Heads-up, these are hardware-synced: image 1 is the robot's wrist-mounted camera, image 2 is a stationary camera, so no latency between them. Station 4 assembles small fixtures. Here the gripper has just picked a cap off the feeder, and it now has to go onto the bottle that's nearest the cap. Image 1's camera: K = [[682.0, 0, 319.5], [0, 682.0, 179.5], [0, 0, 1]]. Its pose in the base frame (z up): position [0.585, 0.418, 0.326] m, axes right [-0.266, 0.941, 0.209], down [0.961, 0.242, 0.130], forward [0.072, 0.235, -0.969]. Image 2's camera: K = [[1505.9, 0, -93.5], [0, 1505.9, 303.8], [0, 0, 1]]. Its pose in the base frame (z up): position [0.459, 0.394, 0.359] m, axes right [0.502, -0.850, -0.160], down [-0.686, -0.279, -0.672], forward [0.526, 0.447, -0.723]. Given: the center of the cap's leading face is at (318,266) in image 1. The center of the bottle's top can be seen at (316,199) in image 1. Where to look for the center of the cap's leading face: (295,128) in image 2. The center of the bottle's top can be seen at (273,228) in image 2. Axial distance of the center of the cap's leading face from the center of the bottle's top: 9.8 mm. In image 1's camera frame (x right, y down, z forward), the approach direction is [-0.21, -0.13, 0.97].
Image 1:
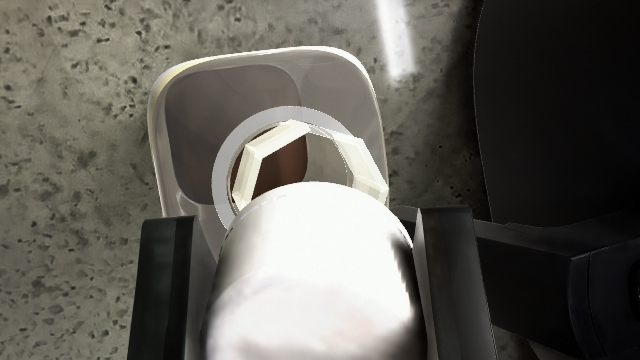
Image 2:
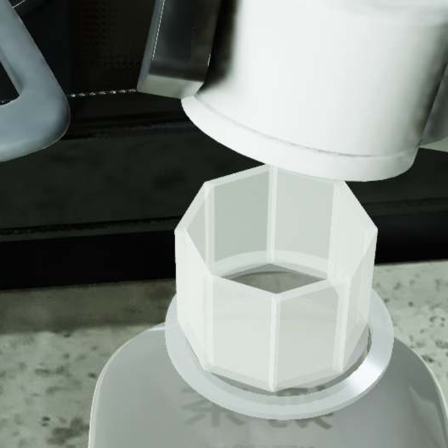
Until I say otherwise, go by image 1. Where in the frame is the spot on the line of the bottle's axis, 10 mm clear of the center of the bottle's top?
(329,209)
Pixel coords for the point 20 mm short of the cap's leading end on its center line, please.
(314,349)
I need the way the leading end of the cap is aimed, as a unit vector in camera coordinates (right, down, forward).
[0.02, -0.44, 0.90]
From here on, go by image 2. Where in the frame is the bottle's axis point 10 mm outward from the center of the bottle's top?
(275,173)
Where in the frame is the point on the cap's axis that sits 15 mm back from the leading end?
(328,23)
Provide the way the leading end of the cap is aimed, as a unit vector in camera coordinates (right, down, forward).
[-0.14, 0.84, 0.53]
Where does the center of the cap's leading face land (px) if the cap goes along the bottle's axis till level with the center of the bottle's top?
(293,182)
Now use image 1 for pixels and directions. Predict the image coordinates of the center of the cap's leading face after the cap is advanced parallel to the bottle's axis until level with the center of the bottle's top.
(306,252)
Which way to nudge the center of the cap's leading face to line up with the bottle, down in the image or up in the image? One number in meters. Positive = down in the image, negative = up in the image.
-0.009
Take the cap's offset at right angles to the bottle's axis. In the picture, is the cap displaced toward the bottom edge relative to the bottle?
Yes
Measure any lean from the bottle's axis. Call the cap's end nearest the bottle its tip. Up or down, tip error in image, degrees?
Up 18.6°
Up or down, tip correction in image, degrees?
Down 18.6°
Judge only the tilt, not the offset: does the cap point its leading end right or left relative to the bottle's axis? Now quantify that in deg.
Right, 12.8°
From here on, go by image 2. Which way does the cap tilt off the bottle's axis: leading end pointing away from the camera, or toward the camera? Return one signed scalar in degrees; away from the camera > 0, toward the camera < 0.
-18.1
